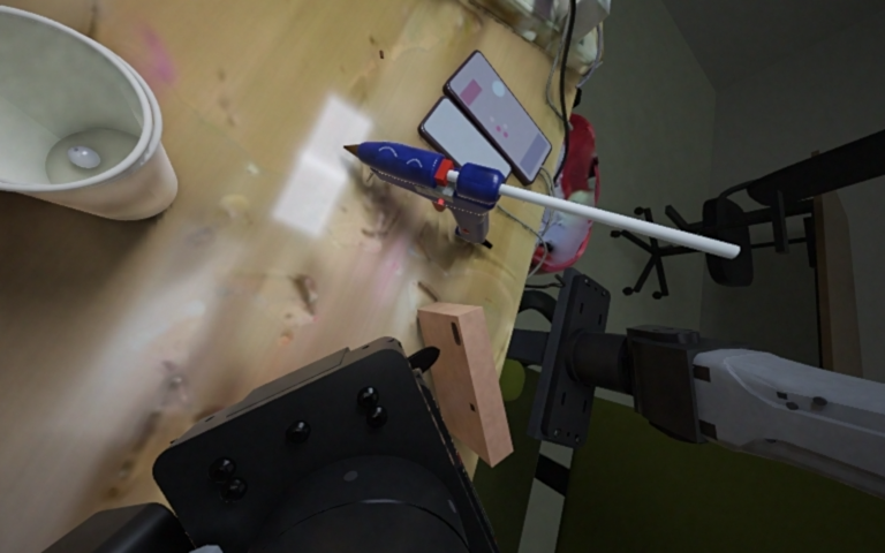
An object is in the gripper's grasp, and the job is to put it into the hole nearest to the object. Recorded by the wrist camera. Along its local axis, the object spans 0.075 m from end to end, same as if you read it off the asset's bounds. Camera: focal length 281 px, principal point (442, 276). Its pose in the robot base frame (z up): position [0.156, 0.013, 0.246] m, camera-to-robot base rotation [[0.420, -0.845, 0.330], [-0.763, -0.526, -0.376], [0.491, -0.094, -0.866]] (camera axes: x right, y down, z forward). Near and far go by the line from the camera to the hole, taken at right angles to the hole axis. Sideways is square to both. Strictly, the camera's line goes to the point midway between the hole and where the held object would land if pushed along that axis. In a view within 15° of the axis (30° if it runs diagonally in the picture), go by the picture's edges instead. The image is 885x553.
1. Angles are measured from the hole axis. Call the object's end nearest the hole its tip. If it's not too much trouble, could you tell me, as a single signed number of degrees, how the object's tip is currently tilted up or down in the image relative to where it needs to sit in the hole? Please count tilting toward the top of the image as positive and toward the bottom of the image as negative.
+9.2°
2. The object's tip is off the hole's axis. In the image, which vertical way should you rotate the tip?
Down
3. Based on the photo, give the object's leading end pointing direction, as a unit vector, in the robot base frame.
[0.81, -0.58, -0.06]
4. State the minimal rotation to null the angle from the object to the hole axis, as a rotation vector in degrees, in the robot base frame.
[-2, -2, -9]
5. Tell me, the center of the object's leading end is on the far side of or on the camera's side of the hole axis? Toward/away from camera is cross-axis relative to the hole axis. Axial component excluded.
Far side
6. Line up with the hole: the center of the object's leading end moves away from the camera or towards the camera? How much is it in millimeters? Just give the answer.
Towards, 5.3 mm
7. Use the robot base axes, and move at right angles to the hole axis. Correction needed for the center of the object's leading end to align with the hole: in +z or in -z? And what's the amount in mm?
+z, 3.5 mm
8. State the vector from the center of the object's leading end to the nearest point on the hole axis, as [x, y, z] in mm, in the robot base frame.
[4.7, 4.8, 3.5]
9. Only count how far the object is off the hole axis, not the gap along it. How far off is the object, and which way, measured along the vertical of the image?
5.4 mm toward the bottom
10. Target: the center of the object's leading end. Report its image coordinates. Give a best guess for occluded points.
(438, 349)
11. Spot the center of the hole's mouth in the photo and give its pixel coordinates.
(455, 333)
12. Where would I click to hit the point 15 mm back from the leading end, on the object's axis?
(421, 360)
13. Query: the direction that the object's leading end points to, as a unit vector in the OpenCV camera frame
[0.76, -0.37, 0.53]
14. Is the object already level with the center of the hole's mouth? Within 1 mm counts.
No
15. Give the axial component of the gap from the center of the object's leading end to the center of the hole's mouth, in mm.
15.4 mm
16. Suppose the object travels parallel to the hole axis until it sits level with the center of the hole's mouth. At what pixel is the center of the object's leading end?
(455, 342)
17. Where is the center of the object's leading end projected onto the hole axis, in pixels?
(438, 341)
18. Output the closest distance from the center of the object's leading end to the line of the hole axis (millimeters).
7.6 mm
